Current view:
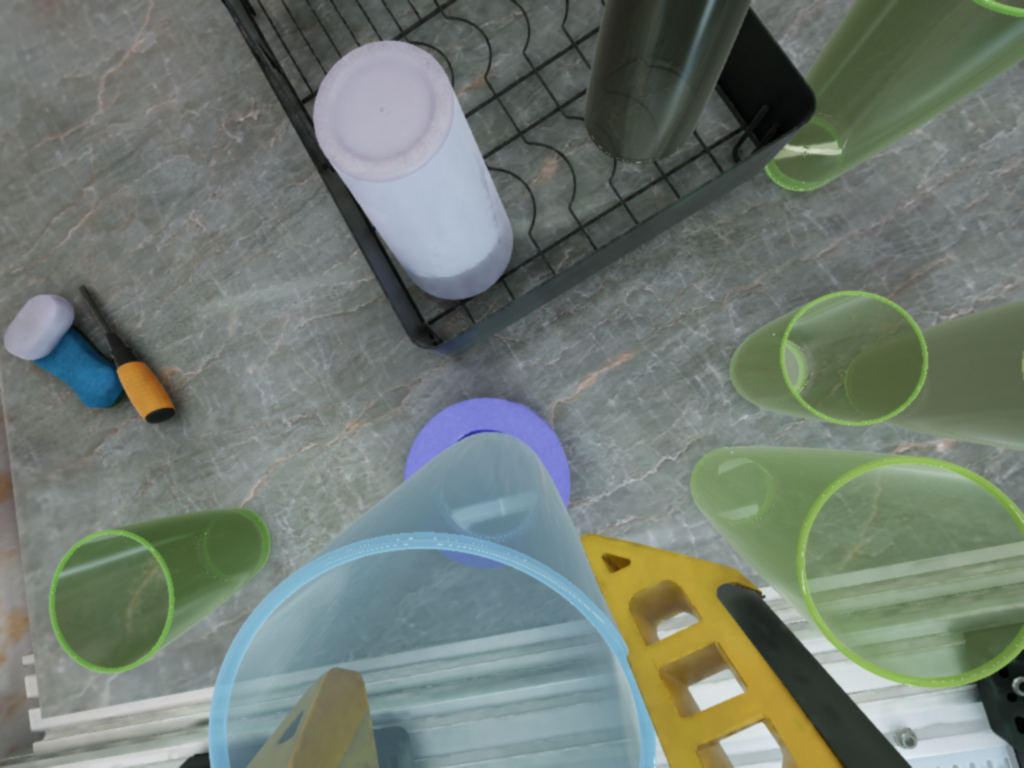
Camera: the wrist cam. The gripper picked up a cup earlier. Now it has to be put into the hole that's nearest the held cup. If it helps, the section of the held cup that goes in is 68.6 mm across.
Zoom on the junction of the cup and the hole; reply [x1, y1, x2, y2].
[180, 298, 650, 768]
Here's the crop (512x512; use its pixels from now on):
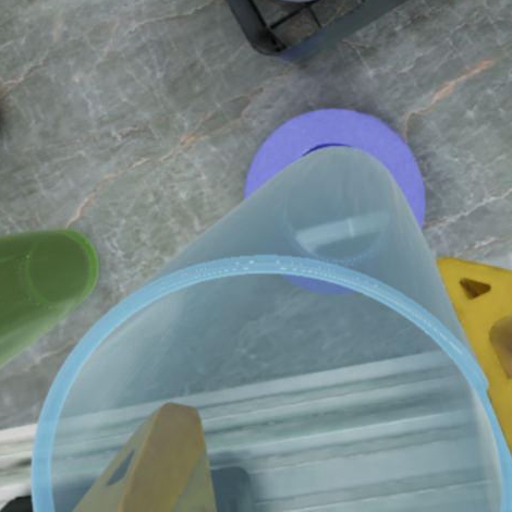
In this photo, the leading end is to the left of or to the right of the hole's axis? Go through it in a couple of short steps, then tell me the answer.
Leading end at (339, 206), hole at (332, 200)
Gap along the axis ≈ 38.3 mm
Pushed straight in, it lands at (348, 191)
Its miss has a component of 16.1 px right
Scale that way ≈ 1.6 px/mm
Offset = 16.1 / 1.6 = 10.1 mm
Answer: right
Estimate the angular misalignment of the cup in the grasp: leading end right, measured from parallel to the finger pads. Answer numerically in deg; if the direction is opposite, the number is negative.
-2
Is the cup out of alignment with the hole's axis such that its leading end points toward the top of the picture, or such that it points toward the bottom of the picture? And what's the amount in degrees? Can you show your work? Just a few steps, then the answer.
Leading end at (339, 206)
50 mm back along its center line: (328, 250)
If it were straight, that would be at (319, 234)
The difference has a component of 15.7 px toward the bottom of the picture
At about 2.58 px/mm, that's 15.7 / 2.58 = 6.1 mm
Its tail end leans asin(6.1 / 50) = 7° that way, so its leading end points toward the top of the picture
Answer: 7° up
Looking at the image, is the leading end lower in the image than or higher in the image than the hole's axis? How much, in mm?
5.5 mm higher
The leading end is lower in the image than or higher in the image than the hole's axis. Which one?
higher
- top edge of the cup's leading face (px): (338, 145)
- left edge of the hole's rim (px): (277, 199)
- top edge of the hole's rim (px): (332, 143)
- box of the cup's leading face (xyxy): [278, 145, 400, 265]
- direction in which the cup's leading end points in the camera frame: [0.02, -0.07, 1.00]
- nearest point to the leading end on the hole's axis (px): (320, 216)
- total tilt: 8°
